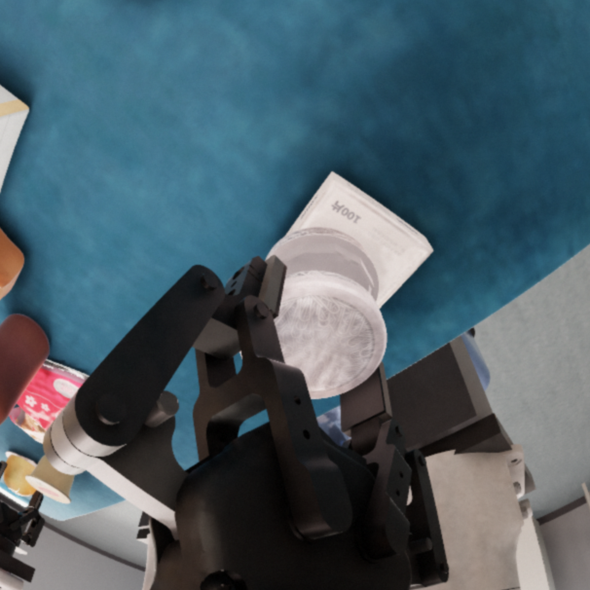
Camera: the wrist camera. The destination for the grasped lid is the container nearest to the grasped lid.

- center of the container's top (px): (318, 299)
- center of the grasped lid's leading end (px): (312, 334)
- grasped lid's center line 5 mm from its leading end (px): (312, 341)
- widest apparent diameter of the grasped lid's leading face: 142 px
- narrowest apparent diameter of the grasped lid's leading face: 115 px
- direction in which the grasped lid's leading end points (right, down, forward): [0.01, -0.53, 0.84]
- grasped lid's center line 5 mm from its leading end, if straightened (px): (312, 342)

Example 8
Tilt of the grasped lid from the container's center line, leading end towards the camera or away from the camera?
away

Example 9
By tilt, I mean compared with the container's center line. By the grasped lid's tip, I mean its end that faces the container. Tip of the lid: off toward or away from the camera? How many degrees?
Away, 4°
